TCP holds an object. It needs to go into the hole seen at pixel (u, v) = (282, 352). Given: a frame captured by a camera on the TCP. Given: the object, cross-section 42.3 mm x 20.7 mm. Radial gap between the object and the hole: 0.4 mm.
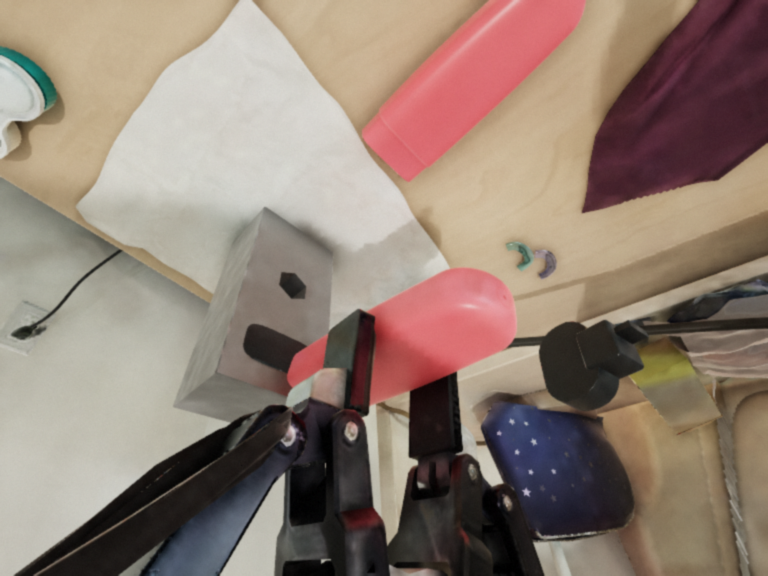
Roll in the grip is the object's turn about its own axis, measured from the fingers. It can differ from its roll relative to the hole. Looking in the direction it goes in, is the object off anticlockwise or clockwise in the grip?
clockwise
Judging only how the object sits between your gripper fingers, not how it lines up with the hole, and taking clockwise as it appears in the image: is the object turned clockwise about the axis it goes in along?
Yes
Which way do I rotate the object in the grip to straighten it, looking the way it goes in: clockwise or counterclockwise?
counterclockwise
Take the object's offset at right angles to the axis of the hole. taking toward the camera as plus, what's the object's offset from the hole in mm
-3 mm
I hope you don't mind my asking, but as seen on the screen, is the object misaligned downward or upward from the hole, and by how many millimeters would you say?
Downward, 25 mm
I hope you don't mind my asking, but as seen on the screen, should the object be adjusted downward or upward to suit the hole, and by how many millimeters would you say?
Upward, 25 mm
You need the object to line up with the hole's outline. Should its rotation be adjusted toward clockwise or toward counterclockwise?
It should be adjusted toward counterclockwise.
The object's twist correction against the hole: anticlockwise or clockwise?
The twist correction is anticlockwise.
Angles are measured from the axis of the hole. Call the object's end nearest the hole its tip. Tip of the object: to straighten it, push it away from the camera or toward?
Toward
